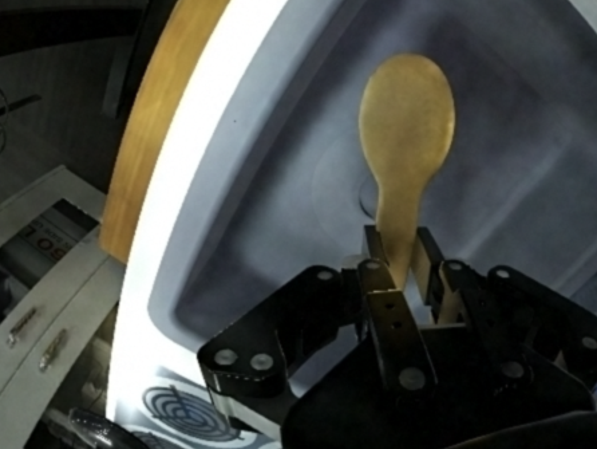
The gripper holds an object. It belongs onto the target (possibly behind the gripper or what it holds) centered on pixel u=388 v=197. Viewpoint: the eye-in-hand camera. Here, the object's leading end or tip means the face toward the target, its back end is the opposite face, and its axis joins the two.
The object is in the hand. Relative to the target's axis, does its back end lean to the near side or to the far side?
near side

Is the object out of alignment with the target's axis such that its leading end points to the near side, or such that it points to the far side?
far side

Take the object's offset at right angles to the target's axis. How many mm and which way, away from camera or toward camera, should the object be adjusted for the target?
7.0 mm away from the camera.

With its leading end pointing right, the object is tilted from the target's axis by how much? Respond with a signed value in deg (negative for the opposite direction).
-1

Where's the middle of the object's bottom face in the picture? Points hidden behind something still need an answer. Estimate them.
[392, 225]

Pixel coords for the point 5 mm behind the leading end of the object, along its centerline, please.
[393, 230]

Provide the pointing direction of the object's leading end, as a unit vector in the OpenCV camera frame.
[0.05, -0.49, 0.87]

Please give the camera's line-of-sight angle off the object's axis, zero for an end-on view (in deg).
28°

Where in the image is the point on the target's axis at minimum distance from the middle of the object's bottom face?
[395, 237]

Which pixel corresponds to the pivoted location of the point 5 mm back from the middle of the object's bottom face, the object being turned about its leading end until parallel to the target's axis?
[393, 231]

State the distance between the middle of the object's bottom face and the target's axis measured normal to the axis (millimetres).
7.0 mm
